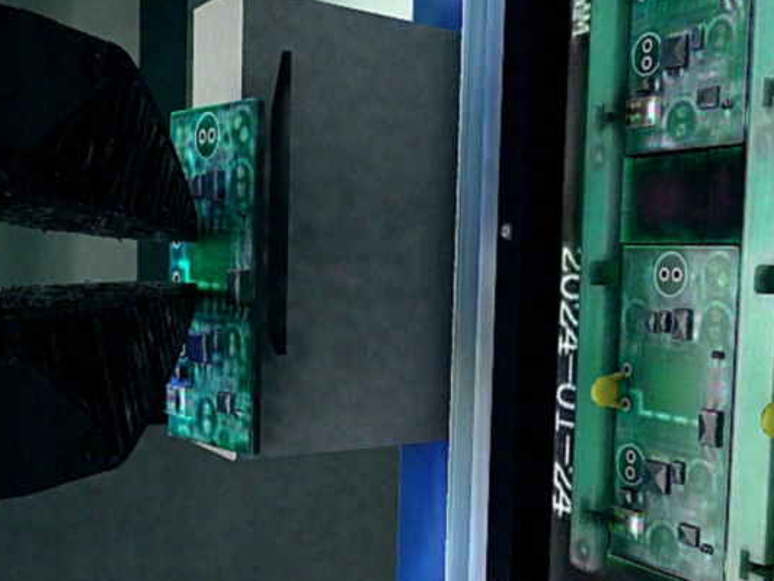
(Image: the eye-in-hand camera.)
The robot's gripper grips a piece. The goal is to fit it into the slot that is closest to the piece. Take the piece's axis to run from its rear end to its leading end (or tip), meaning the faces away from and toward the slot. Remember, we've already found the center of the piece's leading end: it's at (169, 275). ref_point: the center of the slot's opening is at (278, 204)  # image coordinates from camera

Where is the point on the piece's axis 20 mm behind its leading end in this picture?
(220, 277)
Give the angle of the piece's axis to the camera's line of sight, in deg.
28
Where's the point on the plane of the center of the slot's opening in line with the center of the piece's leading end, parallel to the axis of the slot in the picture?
(166, 275)
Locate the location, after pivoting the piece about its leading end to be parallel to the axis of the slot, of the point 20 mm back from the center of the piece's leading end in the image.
(203, 277)
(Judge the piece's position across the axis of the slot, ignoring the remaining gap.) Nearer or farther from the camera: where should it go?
farther
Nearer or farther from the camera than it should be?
nearer
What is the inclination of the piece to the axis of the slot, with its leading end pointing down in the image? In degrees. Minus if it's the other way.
0
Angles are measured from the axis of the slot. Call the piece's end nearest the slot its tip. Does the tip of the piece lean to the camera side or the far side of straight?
It leans to the camera side, by 10°.
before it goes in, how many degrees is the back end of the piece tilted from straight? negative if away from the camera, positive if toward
-10°
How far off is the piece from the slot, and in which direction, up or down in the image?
15 mm down
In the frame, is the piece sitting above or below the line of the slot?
Below
